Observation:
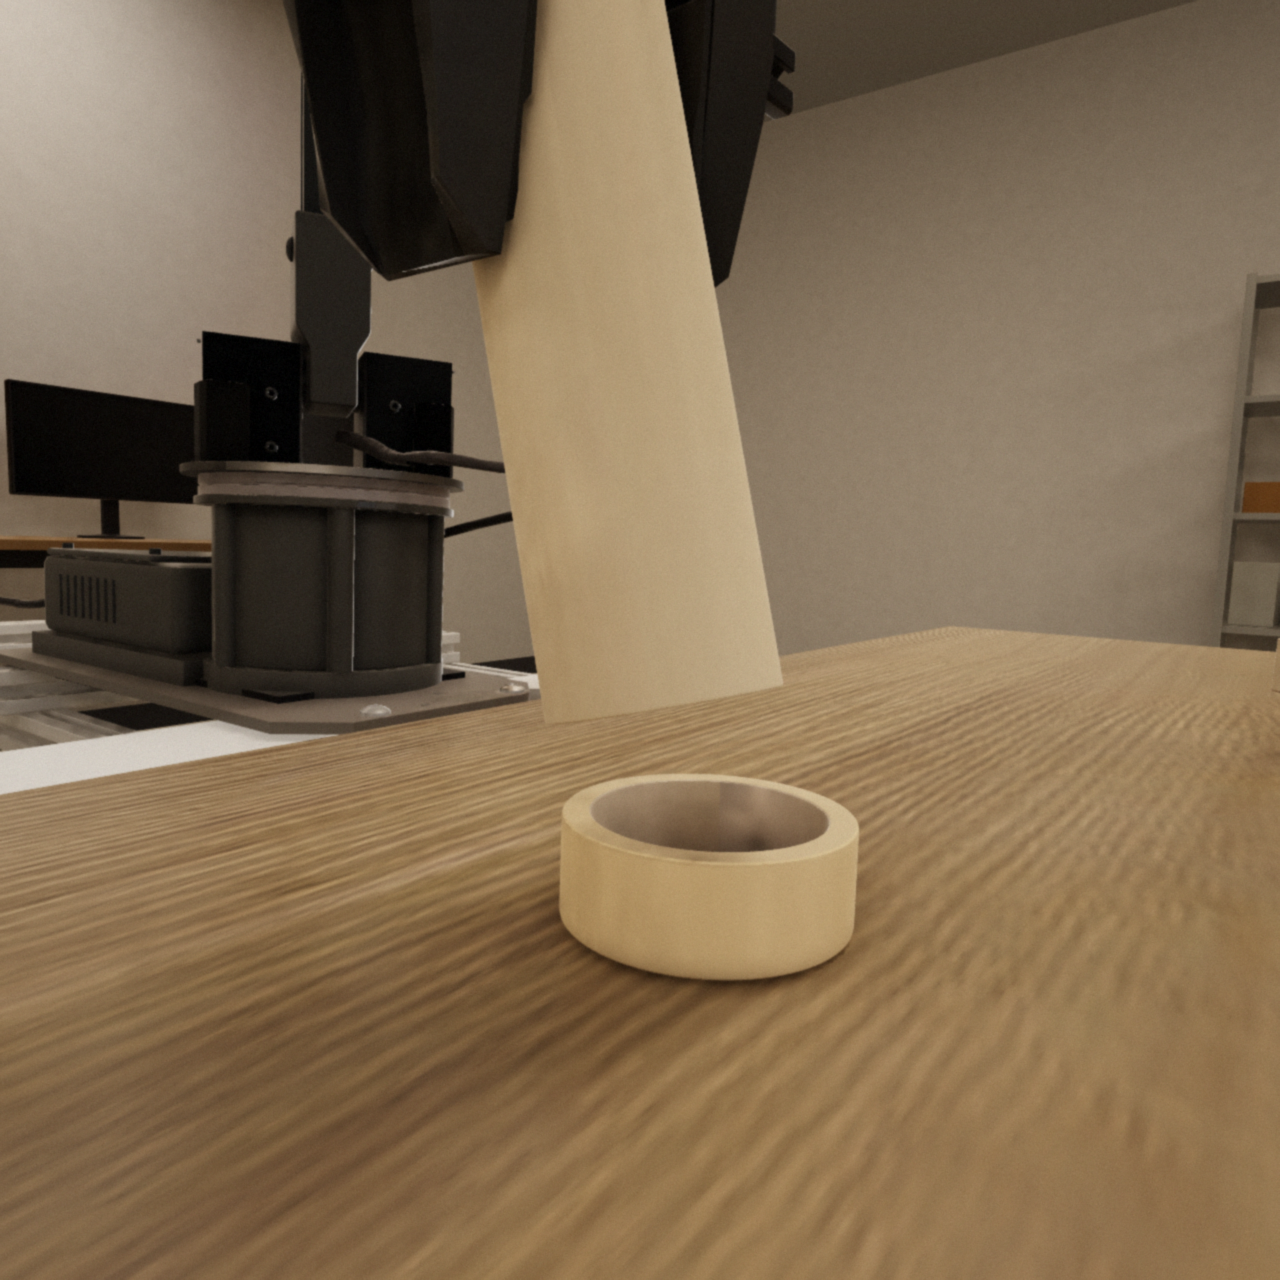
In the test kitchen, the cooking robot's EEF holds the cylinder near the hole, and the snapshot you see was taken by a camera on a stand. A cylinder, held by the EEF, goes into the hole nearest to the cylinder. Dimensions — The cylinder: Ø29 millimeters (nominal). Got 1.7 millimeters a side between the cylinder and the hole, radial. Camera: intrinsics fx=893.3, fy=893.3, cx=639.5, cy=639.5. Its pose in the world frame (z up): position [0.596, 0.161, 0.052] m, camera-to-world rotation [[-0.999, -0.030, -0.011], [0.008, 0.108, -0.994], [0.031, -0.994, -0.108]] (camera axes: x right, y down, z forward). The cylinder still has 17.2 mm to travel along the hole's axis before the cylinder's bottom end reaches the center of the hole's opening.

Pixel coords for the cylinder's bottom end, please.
[664, 705]
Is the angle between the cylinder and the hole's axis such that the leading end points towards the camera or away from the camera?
towards
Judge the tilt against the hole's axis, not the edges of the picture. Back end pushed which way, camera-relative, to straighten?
Toward the camera.
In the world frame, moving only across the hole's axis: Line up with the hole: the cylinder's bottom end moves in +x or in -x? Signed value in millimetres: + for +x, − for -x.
-7.3
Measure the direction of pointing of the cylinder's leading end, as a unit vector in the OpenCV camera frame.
[0.16, 0.99, -0.04]
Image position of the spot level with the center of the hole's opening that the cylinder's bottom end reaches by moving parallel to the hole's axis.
[659, 843]
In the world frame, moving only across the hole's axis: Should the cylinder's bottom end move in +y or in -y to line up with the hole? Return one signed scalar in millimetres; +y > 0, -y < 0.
-14.1
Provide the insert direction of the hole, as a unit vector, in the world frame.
[0.00, 0.00, -1.00]
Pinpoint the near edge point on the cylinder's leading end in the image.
[656, 711]
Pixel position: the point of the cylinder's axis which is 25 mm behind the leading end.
[630, 503]
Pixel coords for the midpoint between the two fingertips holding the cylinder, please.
[541, 290]
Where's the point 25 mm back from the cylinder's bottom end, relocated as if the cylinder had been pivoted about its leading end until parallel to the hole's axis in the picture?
[671, 497]
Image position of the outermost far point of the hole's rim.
[707, 779]
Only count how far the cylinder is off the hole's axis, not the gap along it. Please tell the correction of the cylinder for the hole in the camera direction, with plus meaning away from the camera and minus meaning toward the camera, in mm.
+14.6 mm
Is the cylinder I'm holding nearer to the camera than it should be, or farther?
It's nearer than it should be.
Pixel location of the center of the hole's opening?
[708, 810]
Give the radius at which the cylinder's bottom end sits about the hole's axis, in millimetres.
15.9 mm
